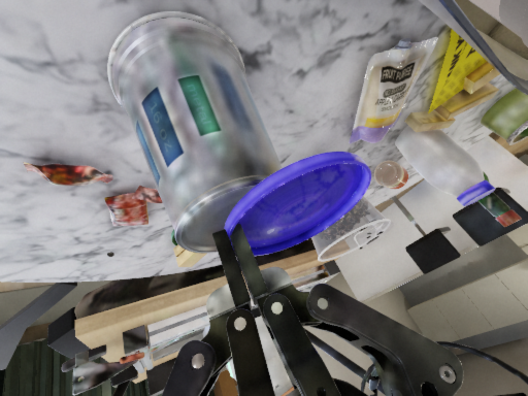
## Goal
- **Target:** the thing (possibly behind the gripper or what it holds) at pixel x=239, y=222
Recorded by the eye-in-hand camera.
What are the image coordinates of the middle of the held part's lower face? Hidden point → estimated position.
(296, 207)
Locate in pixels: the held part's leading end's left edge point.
(227, 241)
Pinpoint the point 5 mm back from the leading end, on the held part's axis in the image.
(300, 214)
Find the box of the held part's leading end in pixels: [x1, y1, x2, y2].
[223, 149, 364, 247]
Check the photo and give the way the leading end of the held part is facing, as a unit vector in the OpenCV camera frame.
[-0.39, -0.78, 0.49]
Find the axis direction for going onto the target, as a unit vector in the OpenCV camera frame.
[-0.39, -0.78, 0.49]
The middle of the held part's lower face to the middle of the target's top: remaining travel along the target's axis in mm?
0.8 mm
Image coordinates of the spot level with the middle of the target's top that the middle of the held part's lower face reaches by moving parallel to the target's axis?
(295, 206)
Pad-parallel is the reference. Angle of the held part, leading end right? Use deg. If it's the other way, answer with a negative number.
-1
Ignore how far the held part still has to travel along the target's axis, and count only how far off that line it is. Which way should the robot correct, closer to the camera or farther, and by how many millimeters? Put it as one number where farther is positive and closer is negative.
-13.3 mm
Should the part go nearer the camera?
Yes
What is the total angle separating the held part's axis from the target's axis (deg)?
0
